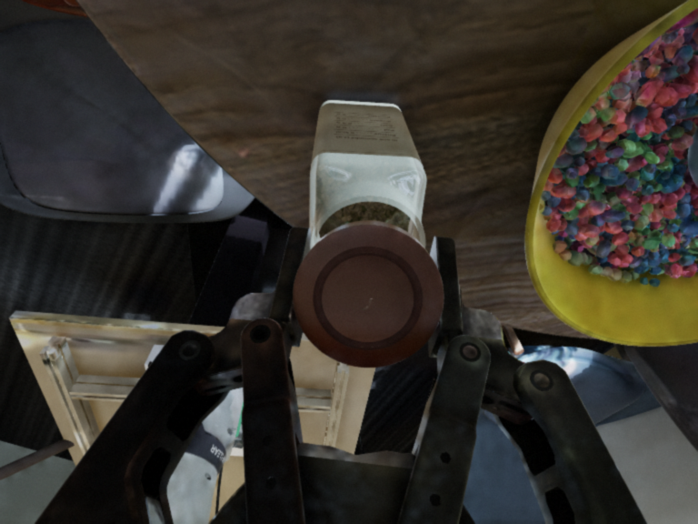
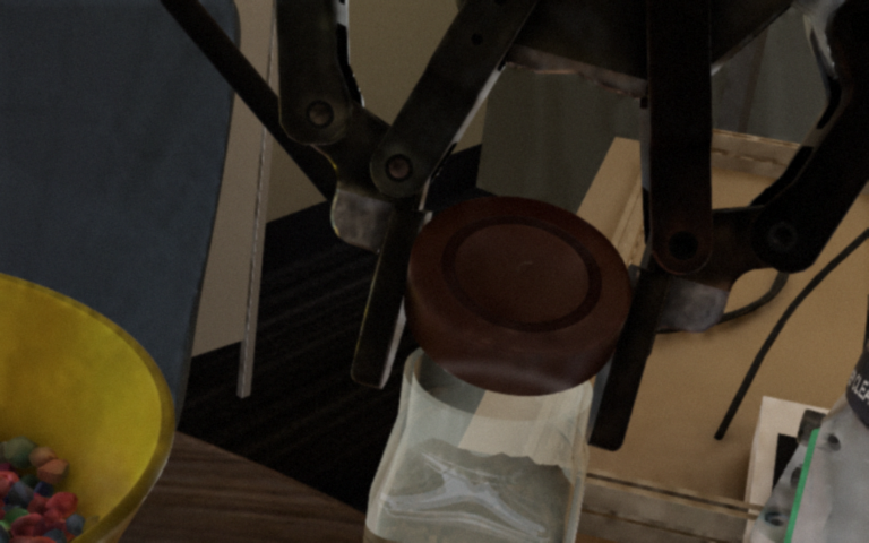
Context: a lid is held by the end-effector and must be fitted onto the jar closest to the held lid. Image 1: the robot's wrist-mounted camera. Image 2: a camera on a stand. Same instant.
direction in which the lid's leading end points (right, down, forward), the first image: [0.06, -0.22, 0.97]
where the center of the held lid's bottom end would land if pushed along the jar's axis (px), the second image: (503, 362)
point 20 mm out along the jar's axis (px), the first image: (371, 285)
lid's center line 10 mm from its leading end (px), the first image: (367, 297)
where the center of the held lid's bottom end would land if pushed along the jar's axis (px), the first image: (366, 267)
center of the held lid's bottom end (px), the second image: (511, 312)

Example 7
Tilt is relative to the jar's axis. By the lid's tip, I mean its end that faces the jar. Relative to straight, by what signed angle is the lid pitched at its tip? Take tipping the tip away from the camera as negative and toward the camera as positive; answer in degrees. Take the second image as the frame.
-23°

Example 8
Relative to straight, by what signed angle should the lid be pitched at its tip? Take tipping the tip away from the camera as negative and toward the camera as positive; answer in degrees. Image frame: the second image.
+23°
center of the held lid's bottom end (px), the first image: (368, 288)
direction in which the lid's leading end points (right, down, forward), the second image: [-0.14, 0.69, 0.71]
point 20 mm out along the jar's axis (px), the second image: (513, 288)
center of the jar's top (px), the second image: (498, 378)
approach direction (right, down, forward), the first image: [-0.01, -0.58, 0.81]

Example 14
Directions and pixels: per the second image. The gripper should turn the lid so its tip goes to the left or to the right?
So the tip goes to the right.

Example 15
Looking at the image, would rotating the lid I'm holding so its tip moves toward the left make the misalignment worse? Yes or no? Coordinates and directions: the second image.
Yes

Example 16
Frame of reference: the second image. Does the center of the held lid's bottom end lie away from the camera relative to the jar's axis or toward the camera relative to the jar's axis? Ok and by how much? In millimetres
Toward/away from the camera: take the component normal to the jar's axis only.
away, 7.9 mm

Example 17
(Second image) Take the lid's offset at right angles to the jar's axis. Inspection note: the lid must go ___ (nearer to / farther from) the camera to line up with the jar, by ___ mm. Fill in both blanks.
Nearer to, 7.9 mm
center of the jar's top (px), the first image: (367, 247)
